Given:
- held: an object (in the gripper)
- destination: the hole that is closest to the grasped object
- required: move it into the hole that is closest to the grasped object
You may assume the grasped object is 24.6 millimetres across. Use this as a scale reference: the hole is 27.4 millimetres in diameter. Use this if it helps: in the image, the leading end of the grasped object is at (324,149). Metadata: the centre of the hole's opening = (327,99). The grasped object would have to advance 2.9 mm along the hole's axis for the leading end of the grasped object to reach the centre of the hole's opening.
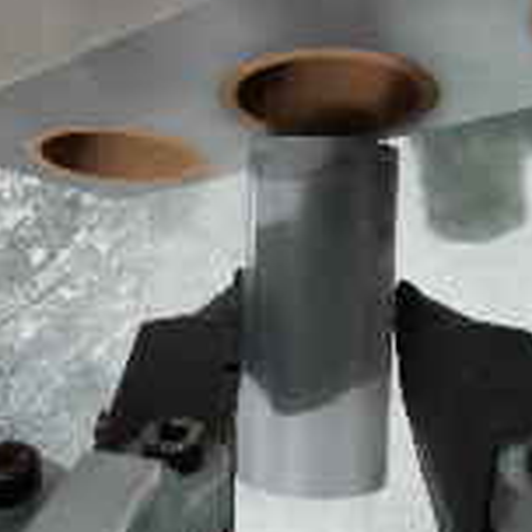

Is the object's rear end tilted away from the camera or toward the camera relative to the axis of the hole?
Away

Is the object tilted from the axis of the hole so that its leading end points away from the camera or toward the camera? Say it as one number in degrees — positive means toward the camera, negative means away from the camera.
11

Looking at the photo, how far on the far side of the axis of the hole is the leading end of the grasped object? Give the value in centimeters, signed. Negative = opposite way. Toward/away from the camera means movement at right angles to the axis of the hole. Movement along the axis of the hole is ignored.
1.4

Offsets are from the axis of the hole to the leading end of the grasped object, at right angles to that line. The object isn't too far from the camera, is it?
Yes, it is.
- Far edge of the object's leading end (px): (324,159)
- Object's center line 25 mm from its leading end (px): (318,301)
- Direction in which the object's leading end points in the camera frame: [0.04, -1.00, 0.02]
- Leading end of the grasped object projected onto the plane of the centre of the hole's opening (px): (324,132)
